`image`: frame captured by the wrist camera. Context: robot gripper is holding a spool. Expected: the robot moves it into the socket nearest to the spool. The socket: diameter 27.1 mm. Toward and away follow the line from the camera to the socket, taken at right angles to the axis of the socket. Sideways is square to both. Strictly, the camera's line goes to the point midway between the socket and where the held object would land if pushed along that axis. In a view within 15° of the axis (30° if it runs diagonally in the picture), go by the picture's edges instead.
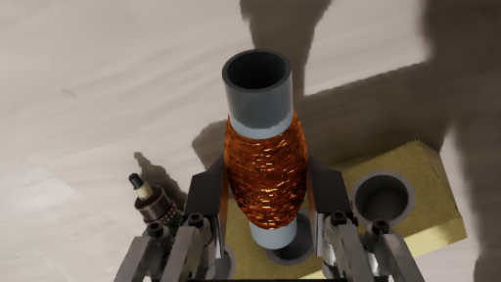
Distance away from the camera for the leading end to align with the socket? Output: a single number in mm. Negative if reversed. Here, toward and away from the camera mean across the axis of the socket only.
-6.5
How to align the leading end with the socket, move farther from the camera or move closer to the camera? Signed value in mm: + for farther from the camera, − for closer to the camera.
-6.5
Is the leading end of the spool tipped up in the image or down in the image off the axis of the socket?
down
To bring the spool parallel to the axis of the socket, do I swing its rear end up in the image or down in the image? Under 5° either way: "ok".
down
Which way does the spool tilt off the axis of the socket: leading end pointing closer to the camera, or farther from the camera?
farther
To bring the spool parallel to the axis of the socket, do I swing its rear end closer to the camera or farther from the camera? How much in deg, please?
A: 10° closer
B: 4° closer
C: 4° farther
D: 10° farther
D
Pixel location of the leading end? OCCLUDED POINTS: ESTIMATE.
(273, 228)
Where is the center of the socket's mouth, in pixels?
(290, 235)
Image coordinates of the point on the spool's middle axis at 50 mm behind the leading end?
(267, 171)
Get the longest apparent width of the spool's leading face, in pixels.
46 px
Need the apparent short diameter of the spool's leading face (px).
40 px
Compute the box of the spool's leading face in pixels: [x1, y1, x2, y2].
[250, 208, 296, 249]
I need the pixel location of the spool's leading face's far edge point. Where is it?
(259, 213)
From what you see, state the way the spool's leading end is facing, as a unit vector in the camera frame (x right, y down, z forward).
[0.09, 0.67, 0.74]
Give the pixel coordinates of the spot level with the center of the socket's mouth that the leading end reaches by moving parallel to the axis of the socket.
(279, 233)
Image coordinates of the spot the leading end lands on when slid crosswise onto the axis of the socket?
(285, 230)
